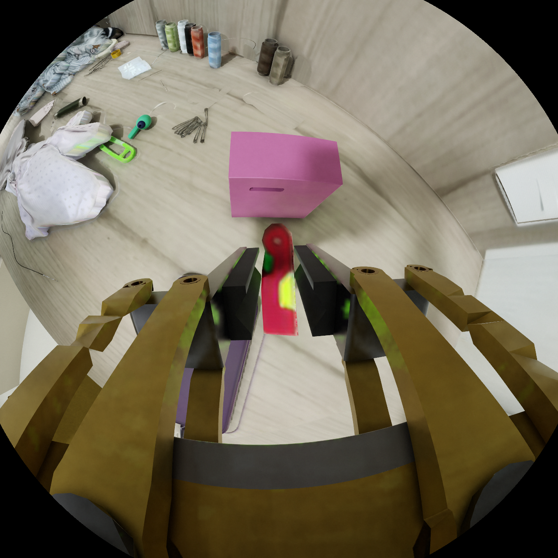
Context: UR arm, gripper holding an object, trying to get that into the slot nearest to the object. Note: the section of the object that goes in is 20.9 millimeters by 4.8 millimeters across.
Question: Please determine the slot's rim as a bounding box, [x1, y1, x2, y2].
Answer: [249, 187, 284, 191]
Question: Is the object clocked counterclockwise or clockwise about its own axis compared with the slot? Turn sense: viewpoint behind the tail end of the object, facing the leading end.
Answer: counterclockwise
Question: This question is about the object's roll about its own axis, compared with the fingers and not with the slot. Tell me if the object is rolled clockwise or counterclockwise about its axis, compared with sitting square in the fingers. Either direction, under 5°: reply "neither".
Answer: counterclockwise
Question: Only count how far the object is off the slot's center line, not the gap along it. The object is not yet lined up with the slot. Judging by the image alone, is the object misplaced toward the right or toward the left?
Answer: Toward the right
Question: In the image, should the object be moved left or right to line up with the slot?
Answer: Left
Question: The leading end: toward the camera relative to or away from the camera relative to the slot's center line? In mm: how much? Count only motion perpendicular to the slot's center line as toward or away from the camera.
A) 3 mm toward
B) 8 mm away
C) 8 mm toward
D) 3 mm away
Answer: B
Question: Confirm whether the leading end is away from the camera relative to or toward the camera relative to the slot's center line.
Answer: away
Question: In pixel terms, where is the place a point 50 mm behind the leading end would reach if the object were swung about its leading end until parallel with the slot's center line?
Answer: [278, 302]
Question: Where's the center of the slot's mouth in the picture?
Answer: [266, 189]
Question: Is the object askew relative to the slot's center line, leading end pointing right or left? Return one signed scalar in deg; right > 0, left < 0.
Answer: -0.8
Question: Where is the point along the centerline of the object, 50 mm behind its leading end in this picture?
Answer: [280, 302]
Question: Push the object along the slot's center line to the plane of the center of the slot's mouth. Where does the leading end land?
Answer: [275, 193]
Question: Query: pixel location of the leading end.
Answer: [276, 223]
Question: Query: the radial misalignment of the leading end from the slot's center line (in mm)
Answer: 10 mm
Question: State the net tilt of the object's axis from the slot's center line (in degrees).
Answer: 0.9°
